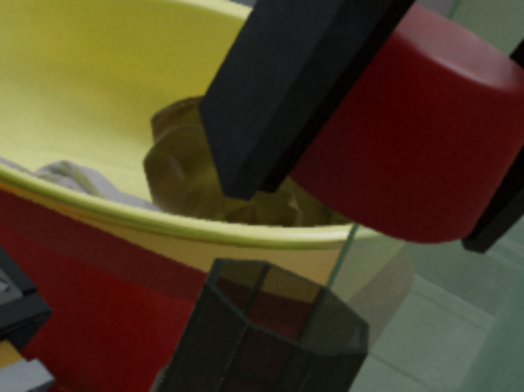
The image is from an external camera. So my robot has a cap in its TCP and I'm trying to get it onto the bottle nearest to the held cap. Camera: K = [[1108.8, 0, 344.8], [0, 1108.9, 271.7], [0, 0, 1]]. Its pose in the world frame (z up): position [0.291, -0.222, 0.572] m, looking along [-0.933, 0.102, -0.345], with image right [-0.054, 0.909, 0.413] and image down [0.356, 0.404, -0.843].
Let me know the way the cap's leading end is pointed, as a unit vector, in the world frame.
[-0.06, -0.04, -1.00]
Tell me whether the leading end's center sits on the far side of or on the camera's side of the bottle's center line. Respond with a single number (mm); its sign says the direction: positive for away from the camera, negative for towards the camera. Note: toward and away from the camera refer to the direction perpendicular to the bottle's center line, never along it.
1.9
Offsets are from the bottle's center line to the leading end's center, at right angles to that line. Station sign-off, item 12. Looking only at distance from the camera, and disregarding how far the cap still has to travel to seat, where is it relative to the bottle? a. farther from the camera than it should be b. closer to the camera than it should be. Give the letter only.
a
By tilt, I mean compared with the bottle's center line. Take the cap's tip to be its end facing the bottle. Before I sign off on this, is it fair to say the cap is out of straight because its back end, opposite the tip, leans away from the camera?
No
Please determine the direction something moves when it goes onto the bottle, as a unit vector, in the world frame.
[0.00, 0.00, -1.00]
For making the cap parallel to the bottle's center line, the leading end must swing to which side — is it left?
no
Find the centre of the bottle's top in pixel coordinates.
(290, 303)
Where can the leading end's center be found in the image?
(363, 185)
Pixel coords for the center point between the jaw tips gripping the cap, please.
(352, 179)
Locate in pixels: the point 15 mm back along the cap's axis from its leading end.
(414, 89)
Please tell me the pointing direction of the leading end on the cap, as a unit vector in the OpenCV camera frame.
[-0.44, 0.80, 0.40]
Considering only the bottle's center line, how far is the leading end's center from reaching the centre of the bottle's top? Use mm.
19.5 mm
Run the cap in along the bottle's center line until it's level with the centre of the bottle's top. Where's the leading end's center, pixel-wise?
(305, 305)
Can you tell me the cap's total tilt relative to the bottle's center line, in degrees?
4
